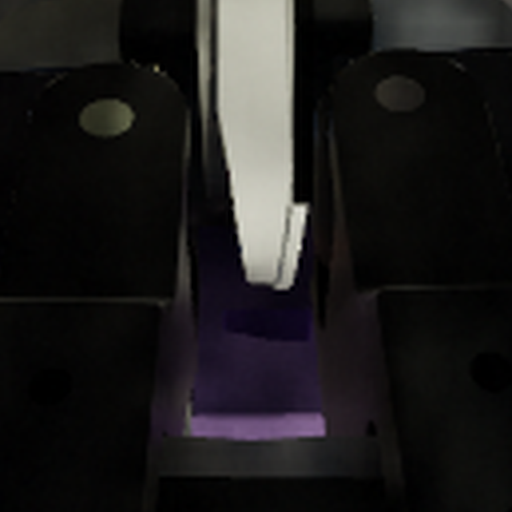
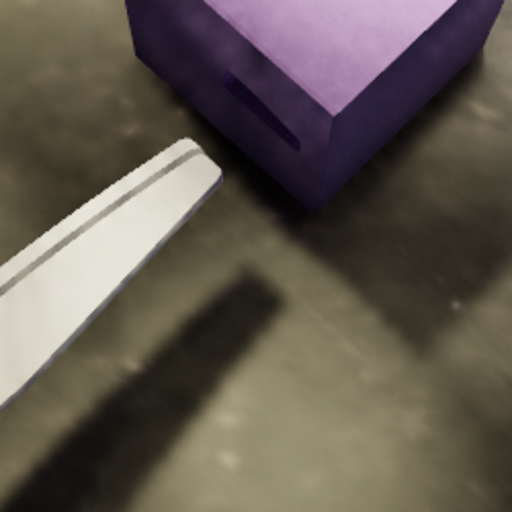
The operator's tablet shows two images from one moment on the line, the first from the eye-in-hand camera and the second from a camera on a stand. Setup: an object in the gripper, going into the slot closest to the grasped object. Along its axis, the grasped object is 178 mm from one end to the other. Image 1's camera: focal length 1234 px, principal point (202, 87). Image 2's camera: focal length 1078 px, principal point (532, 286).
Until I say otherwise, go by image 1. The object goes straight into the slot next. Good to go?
Not yet. Swing the object's rear end 3° away from the viewer, pivoting on its leading end. Then push it straight in.
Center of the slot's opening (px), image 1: (266, 324)
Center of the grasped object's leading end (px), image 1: (269, 280)
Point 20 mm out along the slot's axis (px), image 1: (264, 231)
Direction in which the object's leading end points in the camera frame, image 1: [0.03, 0.73, 0.68]
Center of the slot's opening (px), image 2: (261, 110)
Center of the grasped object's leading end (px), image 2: (205, 157)
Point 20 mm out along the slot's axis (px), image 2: (147, 216)
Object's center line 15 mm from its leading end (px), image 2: (114, 235)
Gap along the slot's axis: 9.5 mm
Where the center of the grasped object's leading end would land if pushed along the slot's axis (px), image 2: (258, 108)
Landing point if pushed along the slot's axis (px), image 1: (269, 322)
